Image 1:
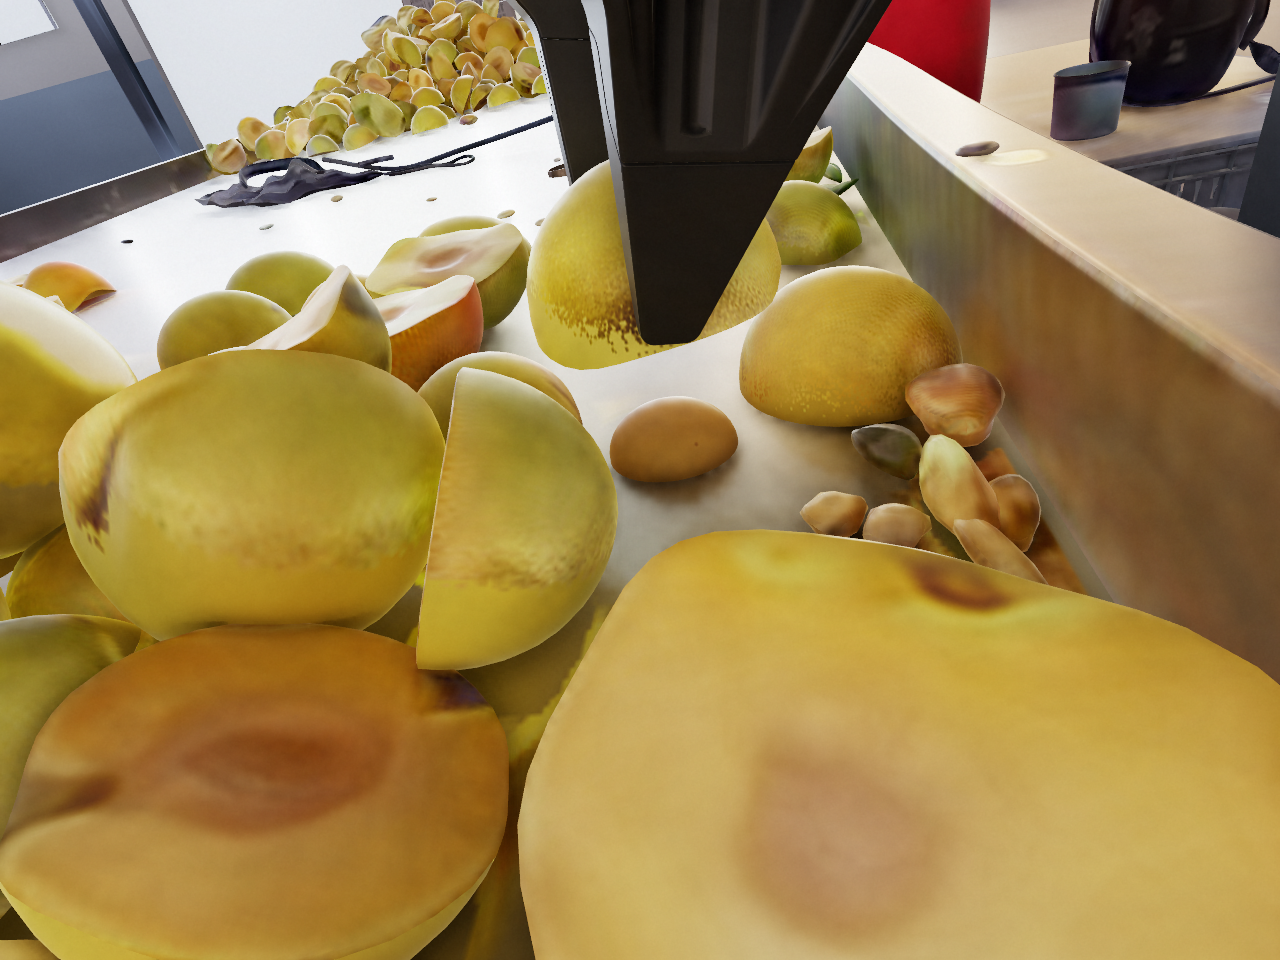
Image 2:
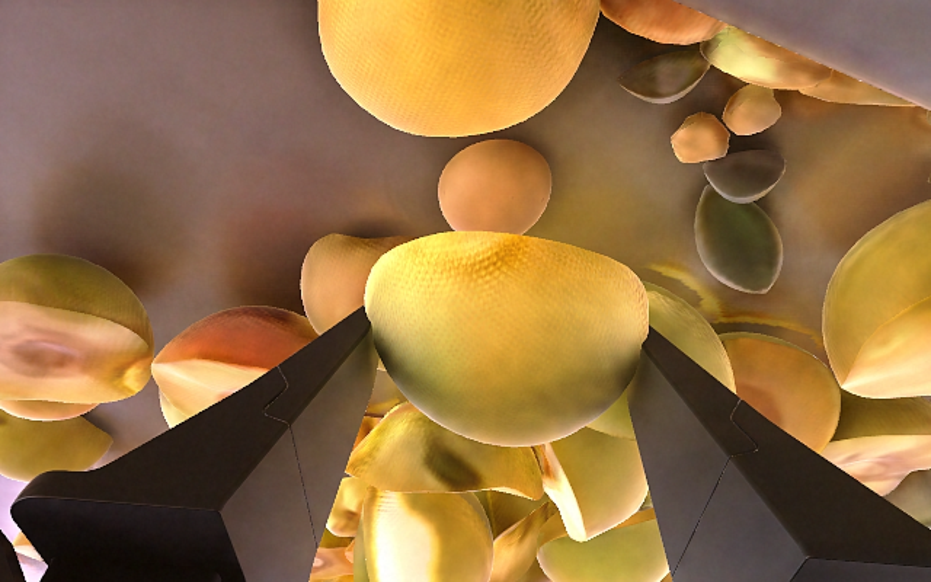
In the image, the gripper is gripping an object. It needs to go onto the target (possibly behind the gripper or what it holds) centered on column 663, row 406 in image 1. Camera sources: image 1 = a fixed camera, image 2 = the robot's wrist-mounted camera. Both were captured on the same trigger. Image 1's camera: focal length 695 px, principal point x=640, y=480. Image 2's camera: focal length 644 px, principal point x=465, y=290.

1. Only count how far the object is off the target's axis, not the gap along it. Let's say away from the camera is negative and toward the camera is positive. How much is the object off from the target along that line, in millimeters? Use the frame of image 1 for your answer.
+2.7 mm
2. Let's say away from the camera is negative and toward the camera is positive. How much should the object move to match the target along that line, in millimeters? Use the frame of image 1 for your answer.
-2.7 mm
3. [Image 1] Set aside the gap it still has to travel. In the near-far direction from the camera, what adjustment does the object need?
Move it farther from the camera.
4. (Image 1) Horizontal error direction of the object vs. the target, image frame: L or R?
R
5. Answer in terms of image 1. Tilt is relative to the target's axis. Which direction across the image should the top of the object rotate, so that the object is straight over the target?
Right
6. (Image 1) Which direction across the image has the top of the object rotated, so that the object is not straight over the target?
Left
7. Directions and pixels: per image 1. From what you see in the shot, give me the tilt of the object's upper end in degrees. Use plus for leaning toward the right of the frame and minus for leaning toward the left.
-4°
